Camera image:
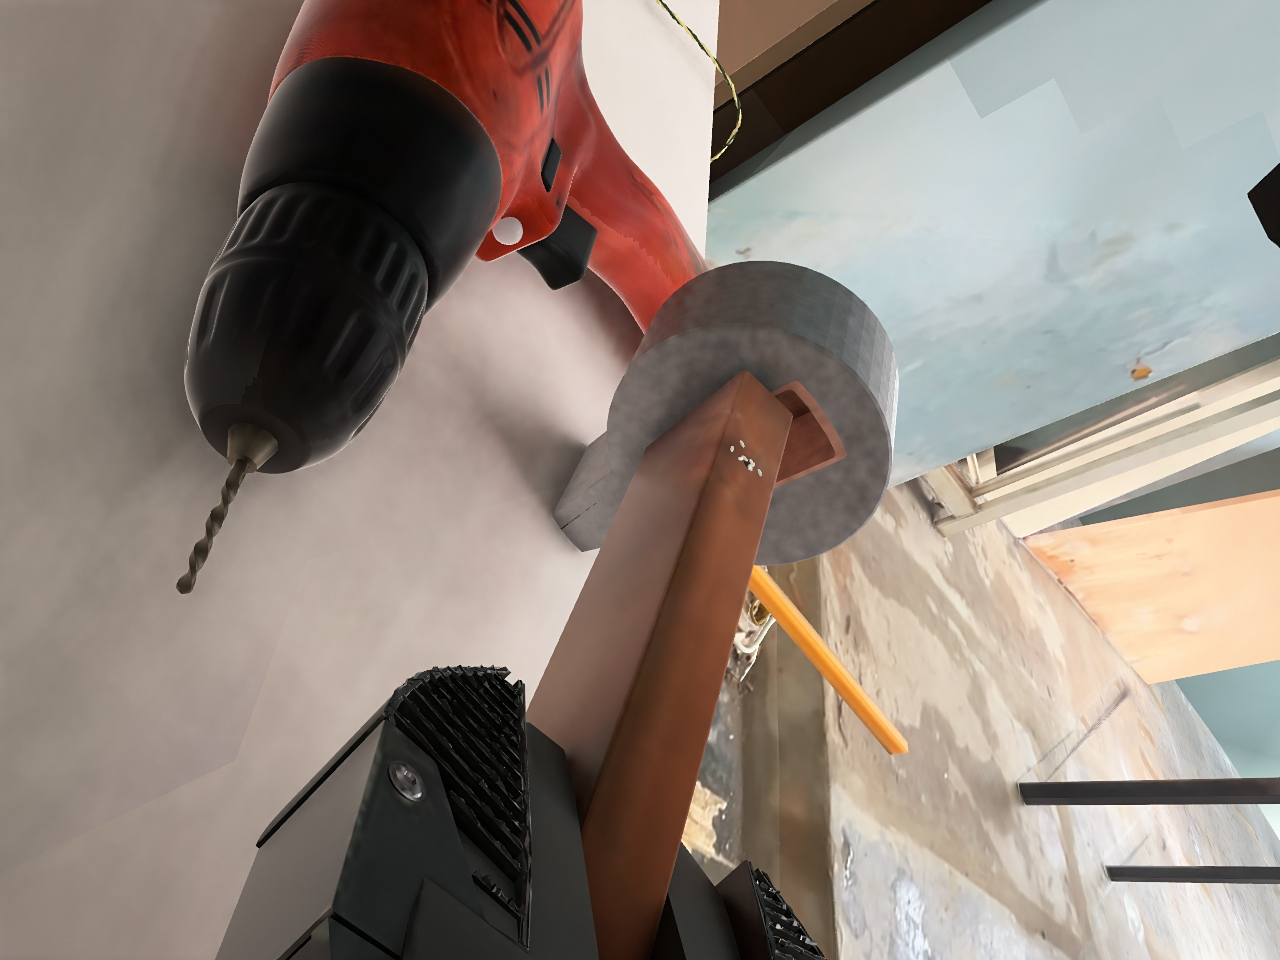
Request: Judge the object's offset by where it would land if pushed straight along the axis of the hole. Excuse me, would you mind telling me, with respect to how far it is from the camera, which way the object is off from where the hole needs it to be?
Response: Too near the camera
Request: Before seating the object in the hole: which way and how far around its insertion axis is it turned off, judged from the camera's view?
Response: counterclockwise 12°
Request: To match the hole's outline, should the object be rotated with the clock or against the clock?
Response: with
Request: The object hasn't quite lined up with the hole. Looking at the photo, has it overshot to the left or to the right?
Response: It has overshot to the left.
